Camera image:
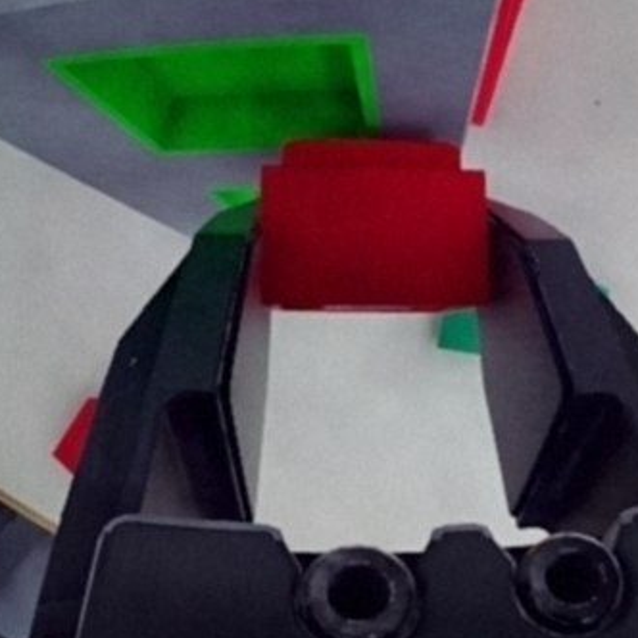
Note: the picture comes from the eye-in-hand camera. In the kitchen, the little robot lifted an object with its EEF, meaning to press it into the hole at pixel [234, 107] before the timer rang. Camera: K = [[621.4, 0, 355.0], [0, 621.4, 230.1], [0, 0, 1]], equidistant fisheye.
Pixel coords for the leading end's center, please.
(367, 164)

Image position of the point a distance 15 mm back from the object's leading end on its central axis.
(367, 256)

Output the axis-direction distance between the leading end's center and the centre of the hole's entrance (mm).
4.1

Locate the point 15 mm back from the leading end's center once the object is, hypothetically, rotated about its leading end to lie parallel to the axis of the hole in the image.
(367, 256)

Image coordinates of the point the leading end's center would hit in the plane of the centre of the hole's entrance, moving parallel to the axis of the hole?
(368, 140)

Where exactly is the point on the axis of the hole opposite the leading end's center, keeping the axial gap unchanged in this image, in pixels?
(232, 134)

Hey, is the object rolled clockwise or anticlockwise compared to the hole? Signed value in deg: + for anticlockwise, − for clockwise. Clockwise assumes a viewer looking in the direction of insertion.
-7

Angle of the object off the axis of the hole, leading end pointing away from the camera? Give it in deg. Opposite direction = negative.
-1

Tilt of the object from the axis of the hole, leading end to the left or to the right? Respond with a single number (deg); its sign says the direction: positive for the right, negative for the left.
0

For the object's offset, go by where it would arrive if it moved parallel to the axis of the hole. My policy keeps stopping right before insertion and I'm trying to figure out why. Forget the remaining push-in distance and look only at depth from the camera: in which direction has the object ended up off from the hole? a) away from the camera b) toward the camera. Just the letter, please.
a

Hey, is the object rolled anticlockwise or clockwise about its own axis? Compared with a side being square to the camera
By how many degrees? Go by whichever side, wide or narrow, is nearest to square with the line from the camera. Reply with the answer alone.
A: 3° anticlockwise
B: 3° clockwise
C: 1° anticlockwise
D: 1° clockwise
B

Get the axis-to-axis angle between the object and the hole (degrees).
1
